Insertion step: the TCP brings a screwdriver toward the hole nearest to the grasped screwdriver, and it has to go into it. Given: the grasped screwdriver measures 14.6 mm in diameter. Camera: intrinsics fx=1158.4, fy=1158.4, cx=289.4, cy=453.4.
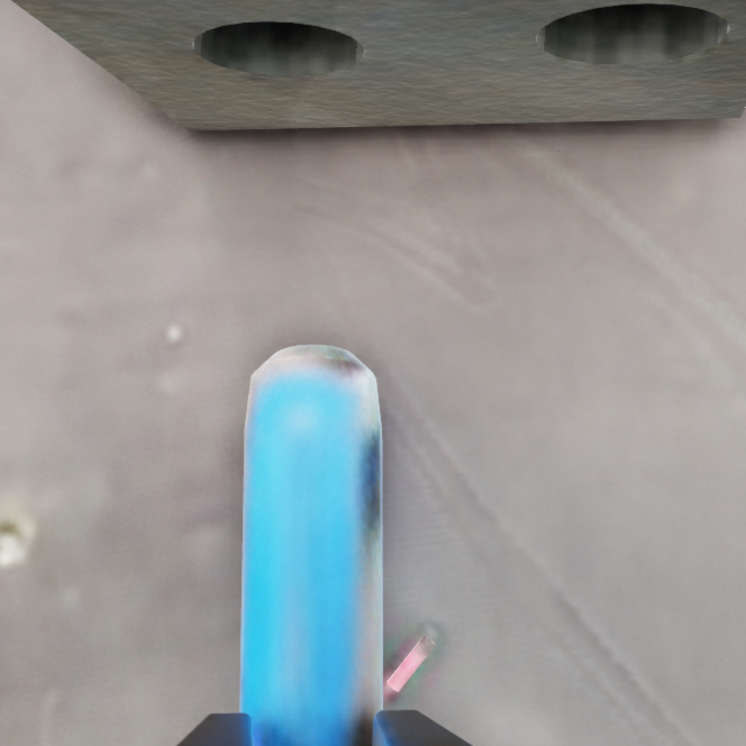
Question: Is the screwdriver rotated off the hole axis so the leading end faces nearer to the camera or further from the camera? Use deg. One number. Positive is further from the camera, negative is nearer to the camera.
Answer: 17
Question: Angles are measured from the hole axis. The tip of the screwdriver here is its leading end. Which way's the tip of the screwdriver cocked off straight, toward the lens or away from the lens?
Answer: Away
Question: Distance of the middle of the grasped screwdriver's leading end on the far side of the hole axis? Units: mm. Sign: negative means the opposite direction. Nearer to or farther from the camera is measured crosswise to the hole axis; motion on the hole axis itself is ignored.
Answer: 1.5
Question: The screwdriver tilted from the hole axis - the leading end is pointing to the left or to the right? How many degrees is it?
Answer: 1° left
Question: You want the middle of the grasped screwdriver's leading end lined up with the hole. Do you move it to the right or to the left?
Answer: Left
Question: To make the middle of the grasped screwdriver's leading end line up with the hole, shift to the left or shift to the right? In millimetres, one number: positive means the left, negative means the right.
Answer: 5.0
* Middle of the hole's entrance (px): [278, 50]
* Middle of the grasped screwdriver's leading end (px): [313, 353]
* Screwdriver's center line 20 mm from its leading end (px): [312, 534]
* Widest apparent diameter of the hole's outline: 173 px
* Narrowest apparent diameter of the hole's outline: 54 px
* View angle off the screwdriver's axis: 70°
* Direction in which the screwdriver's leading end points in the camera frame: [0.01, -0.97, 0.26]
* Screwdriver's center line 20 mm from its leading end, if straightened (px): [306, 536]
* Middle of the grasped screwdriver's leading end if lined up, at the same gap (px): [267, 351]
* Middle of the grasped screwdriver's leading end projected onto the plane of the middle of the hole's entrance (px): [324, 56]
